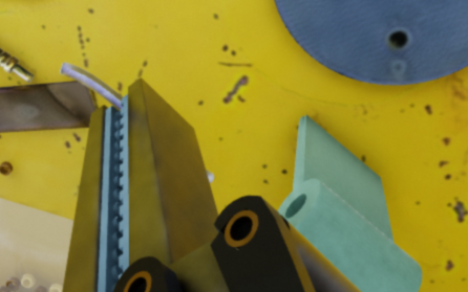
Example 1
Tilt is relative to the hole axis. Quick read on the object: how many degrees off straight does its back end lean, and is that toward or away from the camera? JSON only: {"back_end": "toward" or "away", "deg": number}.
{"back_end": "toward", "deg": 23}
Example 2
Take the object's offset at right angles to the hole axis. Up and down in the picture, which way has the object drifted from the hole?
Down
